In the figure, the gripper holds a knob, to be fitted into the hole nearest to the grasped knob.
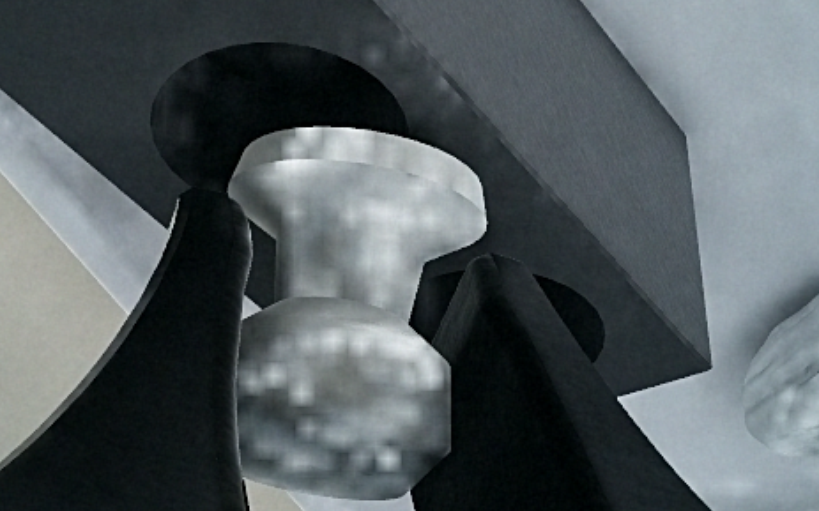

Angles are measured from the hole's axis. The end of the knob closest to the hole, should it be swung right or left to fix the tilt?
It should be swung left.

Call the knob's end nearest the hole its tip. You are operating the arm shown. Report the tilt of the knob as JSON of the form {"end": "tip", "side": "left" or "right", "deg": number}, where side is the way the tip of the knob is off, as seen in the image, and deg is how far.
{"end": "tip", "side": "right", "deg": 4}

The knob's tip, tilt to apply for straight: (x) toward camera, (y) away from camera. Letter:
y

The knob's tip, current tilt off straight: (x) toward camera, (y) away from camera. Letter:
x

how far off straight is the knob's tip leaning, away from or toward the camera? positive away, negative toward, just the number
-19°

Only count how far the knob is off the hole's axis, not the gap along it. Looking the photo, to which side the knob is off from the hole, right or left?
Right

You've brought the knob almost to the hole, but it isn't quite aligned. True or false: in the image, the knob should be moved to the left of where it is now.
True

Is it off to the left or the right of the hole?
right
